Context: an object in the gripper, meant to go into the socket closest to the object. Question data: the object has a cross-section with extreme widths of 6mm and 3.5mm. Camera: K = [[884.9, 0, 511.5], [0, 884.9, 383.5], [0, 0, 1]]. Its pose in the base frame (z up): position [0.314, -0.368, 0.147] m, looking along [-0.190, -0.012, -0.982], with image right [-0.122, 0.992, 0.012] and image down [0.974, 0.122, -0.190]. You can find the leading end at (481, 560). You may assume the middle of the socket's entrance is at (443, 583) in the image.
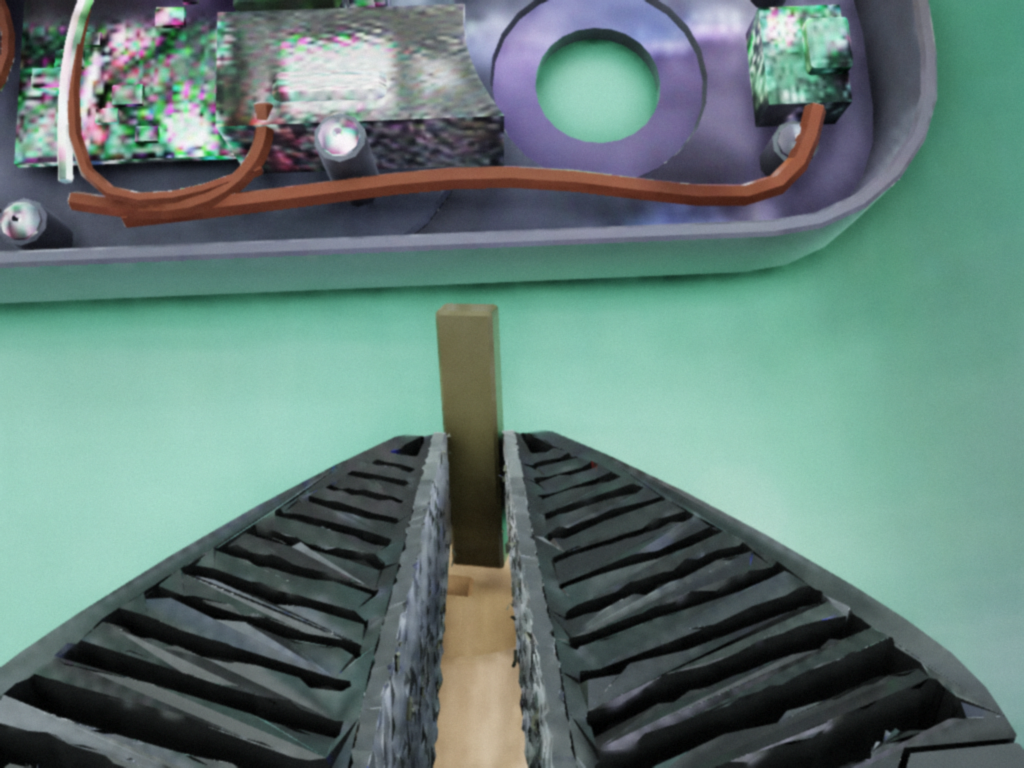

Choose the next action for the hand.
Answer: Swing the object's rear end 9° right, pivoting on its leading end. Twist it 11° counterclockwise, as seen from its rear end. Shift the object 4.0 mm left and 0.8 mm toward the camera. Then guide it straight in.
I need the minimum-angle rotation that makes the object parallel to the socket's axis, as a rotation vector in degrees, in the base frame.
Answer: [-4, -2, -7]
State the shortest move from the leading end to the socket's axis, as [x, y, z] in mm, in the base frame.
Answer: [0.5, -4.0, 0.8]
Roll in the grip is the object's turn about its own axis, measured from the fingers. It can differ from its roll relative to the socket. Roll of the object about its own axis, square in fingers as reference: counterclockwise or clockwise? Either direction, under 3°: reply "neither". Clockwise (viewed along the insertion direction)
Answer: clockwise
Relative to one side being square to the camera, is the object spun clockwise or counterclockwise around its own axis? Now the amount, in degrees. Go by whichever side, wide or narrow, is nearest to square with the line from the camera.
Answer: clockwise, 16°
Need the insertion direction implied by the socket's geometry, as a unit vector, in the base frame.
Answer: [0.87, 0.00, -0.49]
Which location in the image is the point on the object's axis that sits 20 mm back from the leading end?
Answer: (472, 397)
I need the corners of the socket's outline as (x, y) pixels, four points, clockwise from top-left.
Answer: (416, 571), (474, 577), (471, 597), (411, 590)
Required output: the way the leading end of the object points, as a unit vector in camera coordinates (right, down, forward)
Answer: [0.04, 0.94, 0.35]
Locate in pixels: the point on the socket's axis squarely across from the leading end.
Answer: (445, 560)
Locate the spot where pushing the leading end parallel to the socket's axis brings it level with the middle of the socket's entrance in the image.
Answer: (478, 583)
